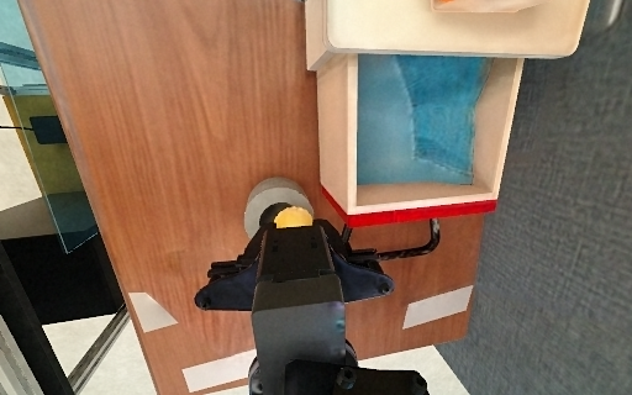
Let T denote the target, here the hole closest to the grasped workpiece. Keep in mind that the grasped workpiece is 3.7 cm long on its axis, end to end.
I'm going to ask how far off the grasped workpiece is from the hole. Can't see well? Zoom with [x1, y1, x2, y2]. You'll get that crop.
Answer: [230, 160, 360, 290]
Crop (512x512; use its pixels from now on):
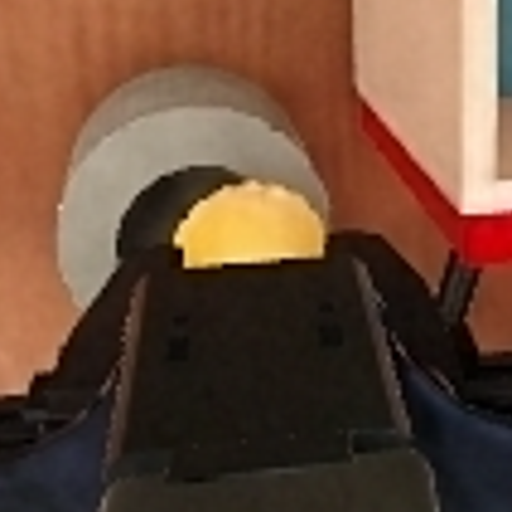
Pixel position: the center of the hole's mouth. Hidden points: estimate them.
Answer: (197, 240)
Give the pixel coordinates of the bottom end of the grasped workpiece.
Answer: (249, 247)
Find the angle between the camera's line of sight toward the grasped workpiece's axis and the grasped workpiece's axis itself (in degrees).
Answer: 27°
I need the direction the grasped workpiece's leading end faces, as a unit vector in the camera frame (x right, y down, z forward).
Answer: [-0.12, -0.37, 0.92]
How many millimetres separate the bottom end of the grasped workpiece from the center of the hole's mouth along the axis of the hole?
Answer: Unclear from this far: about 0 to 21 mm. A closer look would settle it.
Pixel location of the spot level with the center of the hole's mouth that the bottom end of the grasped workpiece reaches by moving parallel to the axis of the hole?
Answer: (248, 242)
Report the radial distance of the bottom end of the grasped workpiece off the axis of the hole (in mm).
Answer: 10.6 mm
